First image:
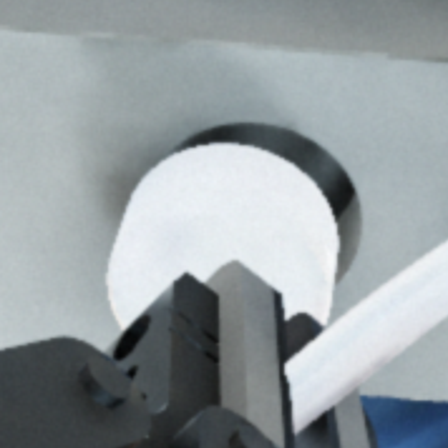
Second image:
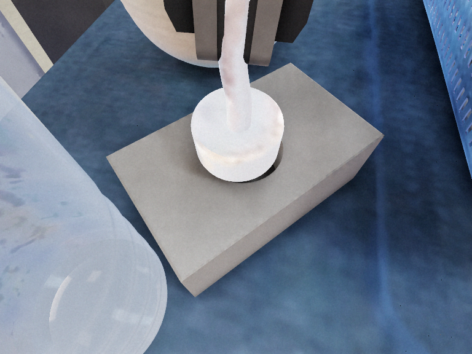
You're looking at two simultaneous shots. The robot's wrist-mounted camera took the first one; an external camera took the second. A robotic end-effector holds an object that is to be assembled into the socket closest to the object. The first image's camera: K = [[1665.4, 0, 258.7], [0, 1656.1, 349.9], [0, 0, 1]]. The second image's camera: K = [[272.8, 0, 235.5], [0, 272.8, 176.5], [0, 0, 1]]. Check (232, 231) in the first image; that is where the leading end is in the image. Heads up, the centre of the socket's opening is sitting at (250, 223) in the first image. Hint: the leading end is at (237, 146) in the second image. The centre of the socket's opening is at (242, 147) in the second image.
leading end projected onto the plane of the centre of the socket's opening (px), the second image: (237, 150)
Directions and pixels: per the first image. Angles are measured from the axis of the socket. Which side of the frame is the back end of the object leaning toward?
Left
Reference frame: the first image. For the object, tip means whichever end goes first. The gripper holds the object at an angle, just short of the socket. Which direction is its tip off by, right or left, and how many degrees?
Right, 3 degrees
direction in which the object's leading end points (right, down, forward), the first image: [0.11, -0.60, 0.79]
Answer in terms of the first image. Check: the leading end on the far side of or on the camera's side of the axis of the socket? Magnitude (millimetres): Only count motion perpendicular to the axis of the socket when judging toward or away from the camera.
0 mm
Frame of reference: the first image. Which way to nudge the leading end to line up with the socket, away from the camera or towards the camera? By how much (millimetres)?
0 mm
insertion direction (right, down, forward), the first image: [0.05, -0.54, 0.84]
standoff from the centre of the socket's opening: 2 mm
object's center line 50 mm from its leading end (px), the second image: (239, 25)
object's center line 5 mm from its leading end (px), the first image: (228, 250)
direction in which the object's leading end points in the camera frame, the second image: [0.00, 0.43, 0.90]
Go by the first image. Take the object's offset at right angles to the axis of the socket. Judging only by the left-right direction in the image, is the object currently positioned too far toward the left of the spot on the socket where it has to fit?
Yes
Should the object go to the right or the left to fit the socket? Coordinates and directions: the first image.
It should go to the right.
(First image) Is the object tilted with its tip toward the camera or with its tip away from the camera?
It's tilted 4° with its tip toward the camera.
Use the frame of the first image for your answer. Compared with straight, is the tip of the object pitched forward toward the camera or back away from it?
The tip is pitched forward toward the camera.
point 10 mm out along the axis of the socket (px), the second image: (242, 130)
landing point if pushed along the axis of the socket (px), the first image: (233, 223)
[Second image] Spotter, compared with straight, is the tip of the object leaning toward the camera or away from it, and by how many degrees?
Away from the camera, 5°
